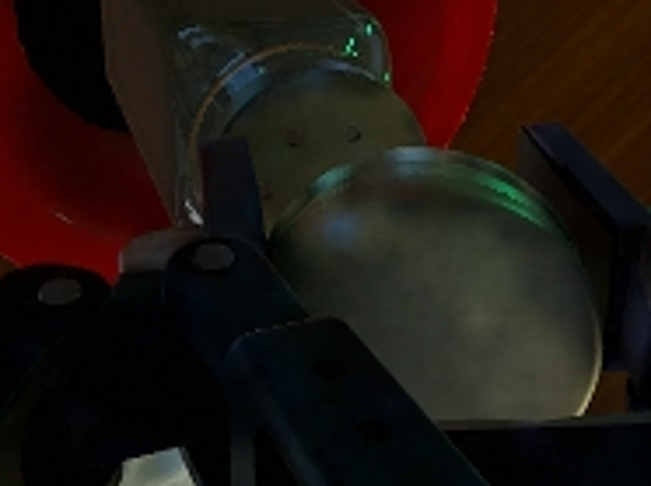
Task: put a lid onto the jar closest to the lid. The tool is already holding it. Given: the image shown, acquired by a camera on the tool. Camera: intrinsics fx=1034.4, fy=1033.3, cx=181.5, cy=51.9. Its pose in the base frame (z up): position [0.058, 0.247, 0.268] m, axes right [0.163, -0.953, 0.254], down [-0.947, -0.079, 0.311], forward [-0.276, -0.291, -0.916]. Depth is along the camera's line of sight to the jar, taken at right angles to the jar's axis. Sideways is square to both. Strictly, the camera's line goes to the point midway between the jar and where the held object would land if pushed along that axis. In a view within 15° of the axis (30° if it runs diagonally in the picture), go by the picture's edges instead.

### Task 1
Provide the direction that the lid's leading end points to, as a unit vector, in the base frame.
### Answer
[0.04, -0.25, -0.97]
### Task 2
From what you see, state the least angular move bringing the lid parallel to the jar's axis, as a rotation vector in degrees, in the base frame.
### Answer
[14, 3, 0]
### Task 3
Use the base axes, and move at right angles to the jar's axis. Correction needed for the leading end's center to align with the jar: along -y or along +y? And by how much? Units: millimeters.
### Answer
0.2 mm -y
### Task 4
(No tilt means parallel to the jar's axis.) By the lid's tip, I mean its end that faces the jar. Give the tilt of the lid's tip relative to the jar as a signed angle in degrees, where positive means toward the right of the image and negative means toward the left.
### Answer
+11°
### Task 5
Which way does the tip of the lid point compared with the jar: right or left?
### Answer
Right
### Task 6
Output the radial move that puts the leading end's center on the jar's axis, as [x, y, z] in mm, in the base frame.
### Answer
[0.2, -0.2, 0.0]
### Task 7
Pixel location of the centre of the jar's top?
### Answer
(323, 187)
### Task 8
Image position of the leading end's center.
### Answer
(419, 300)
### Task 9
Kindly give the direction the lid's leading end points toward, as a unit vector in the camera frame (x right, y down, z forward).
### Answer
[0.00, -0.32, 0.95]
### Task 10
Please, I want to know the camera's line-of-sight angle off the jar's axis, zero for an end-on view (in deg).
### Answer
34
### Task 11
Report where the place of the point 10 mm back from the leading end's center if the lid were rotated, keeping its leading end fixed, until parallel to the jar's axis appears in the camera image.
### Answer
(454, 340)
